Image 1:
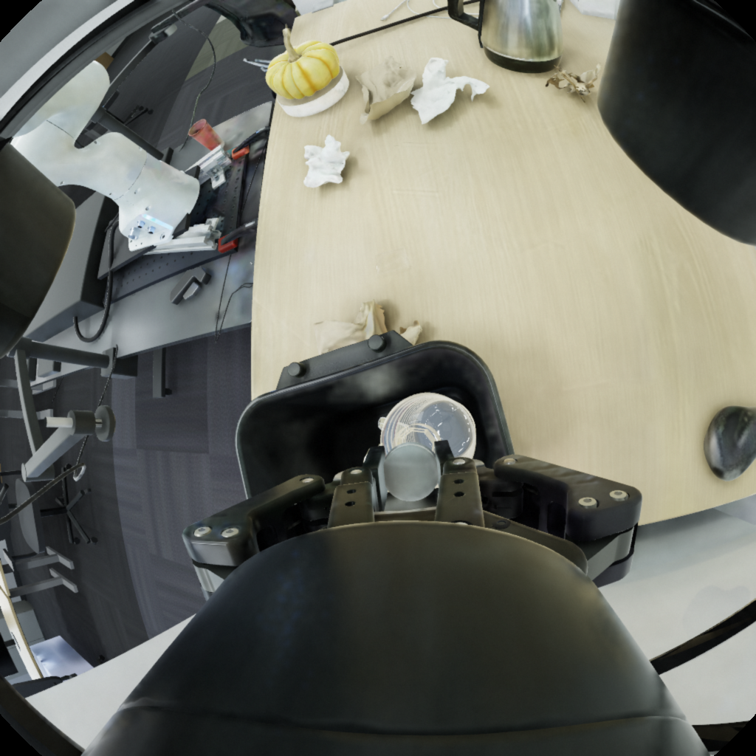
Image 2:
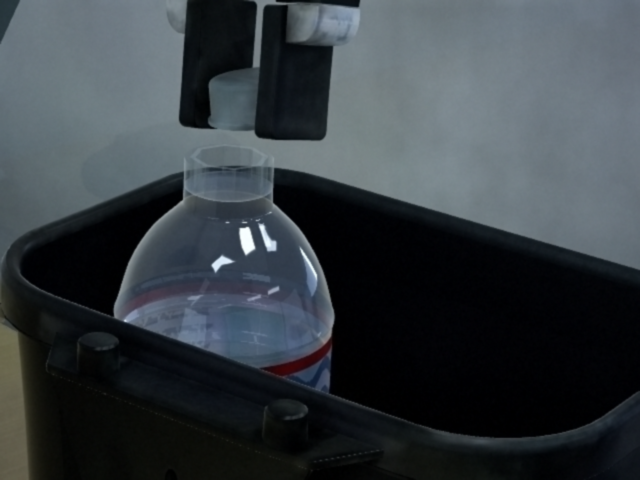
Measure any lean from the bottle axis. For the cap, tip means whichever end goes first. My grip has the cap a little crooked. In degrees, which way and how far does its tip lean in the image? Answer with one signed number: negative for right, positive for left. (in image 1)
9°

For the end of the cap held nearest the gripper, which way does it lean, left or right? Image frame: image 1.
right

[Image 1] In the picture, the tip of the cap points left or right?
left

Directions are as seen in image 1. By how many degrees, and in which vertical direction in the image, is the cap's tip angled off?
3° down

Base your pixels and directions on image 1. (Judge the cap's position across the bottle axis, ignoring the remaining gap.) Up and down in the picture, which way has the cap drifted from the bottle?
Down

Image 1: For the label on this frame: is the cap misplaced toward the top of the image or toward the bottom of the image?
Bottom

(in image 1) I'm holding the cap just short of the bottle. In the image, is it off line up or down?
down
